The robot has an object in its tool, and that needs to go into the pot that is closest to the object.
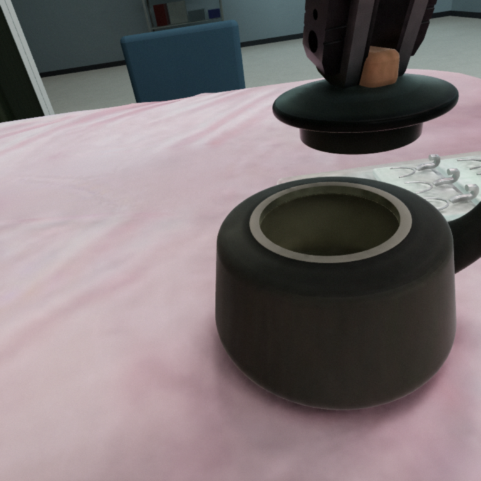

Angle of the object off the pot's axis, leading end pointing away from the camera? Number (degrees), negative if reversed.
1
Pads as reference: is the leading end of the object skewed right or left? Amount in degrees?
1° left
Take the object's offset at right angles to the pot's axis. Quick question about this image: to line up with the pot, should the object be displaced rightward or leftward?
It should be displaced leftward.
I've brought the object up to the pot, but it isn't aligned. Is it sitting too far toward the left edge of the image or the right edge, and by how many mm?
The right edge, 10.6 mm
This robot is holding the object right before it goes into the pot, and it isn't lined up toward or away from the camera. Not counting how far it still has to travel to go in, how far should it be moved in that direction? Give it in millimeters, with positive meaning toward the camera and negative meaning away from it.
+16.1 mm
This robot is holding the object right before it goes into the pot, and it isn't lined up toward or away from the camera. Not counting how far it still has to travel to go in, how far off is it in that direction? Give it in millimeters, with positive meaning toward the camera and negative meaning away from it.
-16.1 mm
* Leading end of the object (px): (358, 132)
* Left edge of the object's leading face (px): (300, 135)
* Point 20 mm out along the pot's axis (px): (326, 165)
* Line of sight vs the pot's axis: 60°
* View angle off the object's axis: 70°
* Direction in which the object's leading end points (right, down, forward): [0.13, 0.82, 0.55]
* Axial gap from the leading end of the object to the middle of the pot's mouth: 25.4 mm
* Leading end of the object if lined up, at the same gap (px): (326, 149)
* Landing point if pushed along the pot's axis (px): (355, 195)
